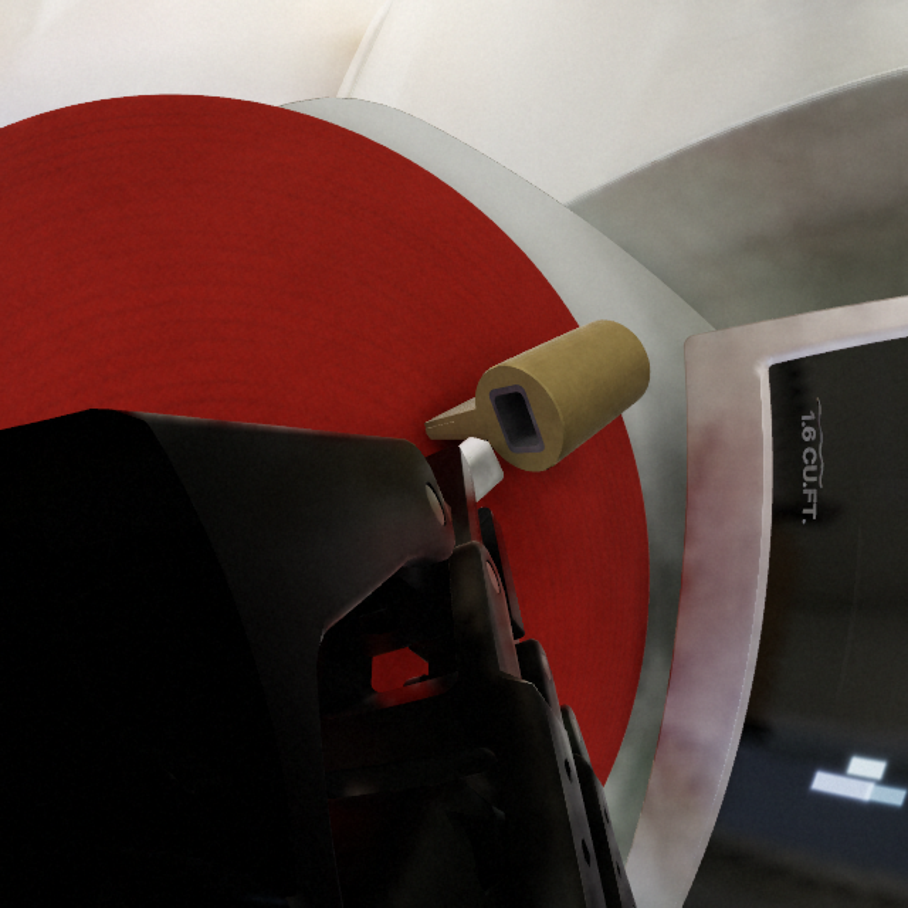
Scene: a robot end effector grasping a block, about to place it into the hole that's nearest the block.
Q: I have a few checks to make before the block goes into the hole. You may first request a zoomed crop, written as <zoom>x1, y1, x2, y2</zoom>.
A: <zoom>430, 390, 620, 580</zoom>
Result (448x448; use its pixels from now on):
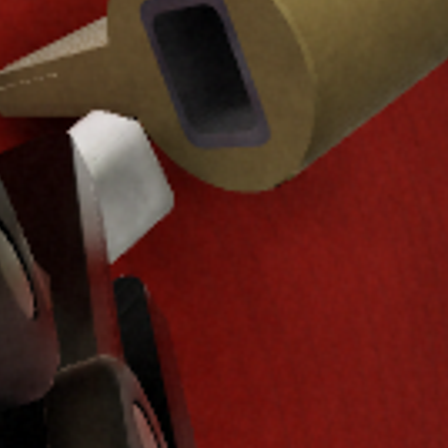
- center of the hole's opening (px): [203, 71]
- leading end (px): [139, 154]
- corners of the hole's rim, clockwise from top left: [147, 14], [215, 1], [261, 130], [192, 134]
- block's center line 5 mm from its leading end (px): [106, 182]
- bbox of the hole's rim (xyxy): [147, 1, 261, 134]
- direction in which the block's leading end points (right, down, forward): [0.72, -0.60, 0.36]
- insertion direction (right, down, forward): [0.72, -0.43, 0.54]
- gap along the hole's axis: 3 mm
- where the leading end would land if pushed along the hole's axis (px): [159, 140]
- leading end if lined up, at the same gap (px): [181, 84]
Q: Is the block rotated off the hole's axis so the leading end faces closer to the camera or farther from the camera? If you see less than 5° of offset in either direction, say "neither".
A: closer
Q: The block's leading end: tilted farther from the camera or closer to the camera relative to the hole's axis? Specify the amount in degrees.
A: closer, 12°
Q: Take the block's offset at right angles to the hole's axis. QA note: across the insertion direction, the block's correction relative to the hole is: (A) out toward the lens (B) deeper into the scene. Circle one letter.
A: A
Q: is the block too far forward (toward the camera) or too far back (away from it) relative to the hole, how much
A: too far back, 12 mm
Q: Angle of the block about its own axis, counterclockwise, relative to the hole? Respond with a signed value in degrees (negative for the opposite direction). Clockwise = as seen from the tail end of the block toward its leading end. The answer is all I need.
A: -11
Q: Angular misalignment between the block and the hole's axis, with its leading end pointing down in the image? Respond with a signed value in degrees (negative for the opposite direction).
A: -8
